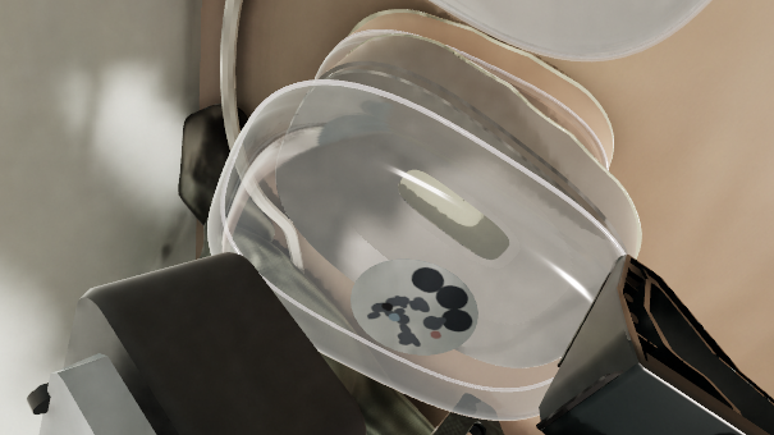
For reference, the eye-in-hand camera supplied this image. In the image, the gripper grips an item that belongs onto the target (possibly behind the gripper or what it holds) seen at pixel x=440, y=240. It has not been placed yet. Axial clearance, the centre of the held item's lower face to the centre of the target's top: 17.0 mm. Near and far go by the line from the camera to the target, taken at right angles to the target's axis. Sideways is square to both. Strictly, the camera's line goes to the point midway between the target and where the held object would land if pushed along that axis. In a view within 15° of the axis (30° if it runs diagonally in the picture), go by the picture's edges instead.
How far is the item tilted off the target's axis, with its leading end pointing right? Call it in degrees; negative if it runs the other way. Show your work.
Leading end at (425, 263)
20 mm back along its center line: (415, 305)
If it were straight, that would be at (404, 302)
The difference has a component of 10.4 px right
At about 3.36 px/mm, that's 10.4 / 3.36 = 3.1 mm
Its back end leans asin(3.1 / 20) = 9° that way, so its leading end points left
Answer: -9
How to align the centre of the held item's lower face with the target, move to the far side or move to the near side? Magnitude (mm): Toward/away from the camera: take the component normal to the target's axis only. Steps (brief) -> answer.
Leading end at (425, 263), target at (440, 240)
Gap along the axis ≈ 17.0 mm
Pushed straight on, it lands at (440, 236)
Its miss has a component of 3.7 px to the near side
Scale that way ≈ 2.18 px/mm
Offset = 3.7 / 2.18 = 1.7 mm
Answer: 1.7 mm to the far side
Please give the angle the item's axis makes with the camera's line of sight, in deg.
39
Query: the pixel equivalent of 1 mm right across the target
2.8
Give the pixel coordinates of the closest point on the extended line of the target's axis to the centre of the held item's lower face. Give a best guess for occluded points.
(425, 267)
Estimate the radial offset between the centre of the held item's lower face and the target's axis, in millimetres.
1.8
